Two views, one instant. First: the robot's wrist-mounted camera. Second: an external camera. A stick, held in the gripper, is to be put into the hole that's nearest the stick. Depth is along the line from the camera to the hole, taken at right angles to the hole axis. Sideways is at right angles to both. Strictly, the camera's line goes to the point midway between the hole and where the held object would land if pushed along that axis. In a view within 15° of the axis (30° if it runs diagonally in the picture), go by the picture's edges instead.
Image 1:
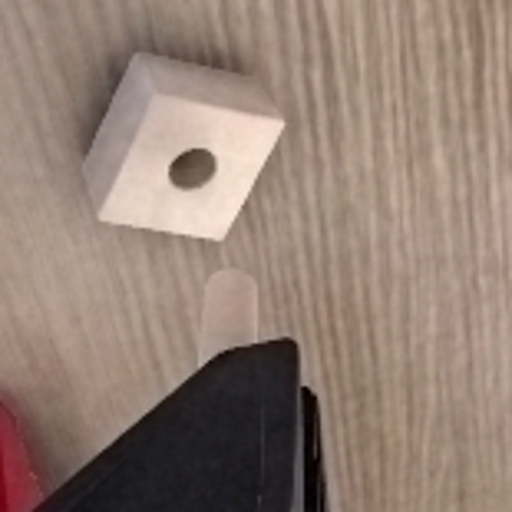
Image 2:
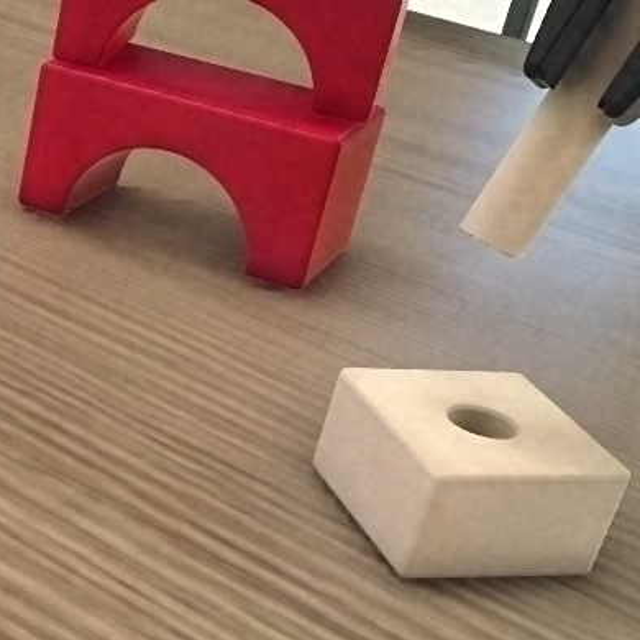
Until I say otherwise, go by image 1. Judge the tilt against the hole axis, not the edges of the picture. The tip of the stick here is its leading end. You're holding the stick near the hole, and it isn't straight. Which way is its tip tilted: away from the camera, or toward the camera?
away
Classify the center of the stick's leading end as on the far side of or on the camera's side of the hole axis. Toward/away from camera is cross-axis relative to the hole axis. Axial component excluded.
far side
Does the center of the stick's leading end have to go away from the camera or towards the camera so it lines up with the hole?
towards
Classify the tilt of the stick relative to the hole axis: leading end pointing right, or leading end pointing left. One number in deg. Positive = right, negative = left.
18
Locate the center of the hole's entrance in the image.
(193, 170)
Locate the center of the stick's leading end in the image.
(231, 288)
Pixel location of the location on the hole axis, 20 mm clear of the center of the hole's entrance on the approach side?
(226, 242)
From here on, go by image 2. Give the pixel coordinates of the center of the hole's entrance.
(483, 419)
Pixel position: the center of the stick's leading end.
(488, 244)
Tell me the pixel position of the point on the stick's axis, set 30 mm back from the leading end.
(627, 36)
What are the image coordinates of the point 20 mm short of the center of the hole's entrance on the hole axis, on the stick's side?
(531, 288)
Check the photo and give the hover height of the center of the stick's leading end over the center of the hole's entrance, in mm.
23.0 mm
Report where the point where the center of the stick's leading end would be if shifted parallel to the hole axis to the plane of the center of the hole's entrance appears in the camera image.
(437, 394)
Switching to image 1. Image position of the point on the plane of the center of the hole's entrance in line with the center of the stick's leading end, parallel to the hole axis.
(193, 202)
